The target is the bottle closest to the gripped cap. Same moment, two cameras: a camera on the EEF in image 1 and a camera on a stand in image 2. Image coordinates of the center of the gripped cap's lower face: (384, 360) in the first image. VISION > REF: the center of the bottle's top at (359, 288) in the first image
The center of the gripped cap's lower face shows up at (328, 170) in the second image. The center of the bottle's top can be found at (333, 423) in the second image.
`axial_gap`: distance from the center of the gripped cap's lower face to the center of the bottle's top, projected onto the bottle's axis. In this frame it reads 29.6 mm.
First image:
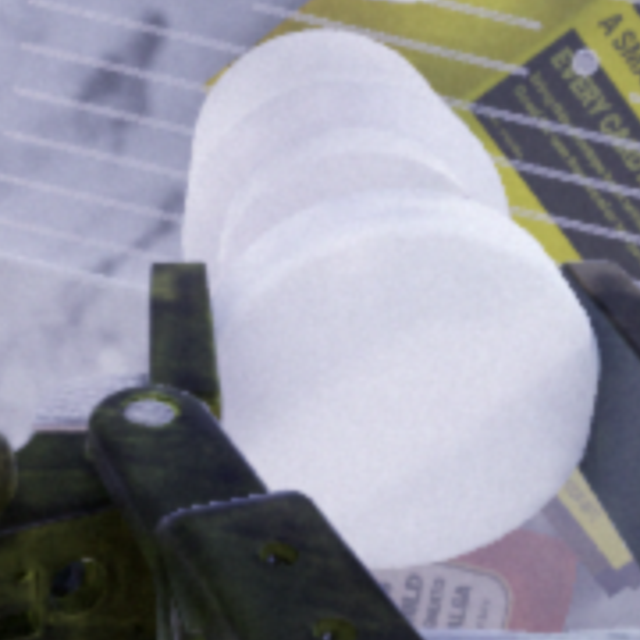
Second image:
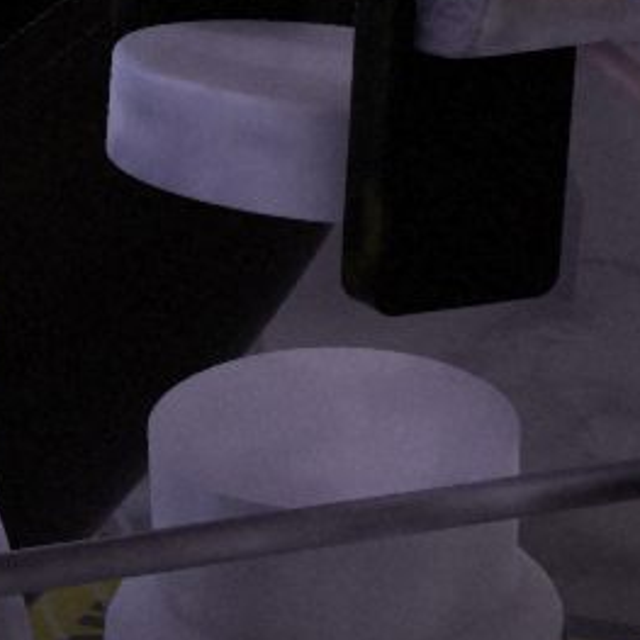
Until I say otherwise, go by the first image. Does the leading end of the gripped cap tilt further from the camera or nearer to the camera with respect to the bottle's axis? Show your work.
If it were straight, the gripped cap would be seen about 22° from end-on
It's seen about 32° from end-on
Its rear end leans 32 - 22 = 10° further from the camera, so its leading end points nearer to the camera
So: nearer

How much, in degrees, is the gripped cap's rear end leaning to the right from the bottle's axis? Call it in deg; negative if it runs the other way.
1

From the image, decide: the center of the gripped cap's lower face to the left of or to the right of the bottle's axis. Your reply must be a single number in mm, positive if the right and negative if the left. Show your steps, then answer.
Leading end at (384, 360), bottle at (359, 288)
Gap along the axis ≈ 29.6 mm
Pushed straight on, it lands at (360, 285)
Its miss has a component of 1.6 px to the right
Scale that way ≈ 6.98 px/mm
Offset = 1.6 / 6.98 = 0.2 mm
So: 0.2

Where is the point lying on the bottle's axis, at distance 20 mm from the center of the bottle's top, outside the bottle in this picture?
(374, 336)

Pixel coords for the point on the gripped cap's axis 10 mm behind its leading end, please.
(399, 404)

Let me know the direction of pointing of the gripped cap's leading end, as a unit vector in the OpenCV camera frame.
[-0.02, -0.43, 0.90]

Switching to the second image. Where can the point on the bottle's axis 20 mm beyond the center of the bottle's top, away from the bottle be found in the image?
(333, 254)

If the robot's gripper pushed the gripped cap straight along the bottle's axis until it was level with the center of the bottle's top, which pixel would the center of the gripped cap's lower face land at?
(329, 424)

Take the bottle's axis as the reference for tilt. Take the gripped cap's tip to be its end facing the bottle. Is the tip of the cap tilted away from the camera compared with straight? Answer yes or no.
no

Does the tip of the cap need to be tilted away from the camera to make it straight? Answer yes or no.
yes
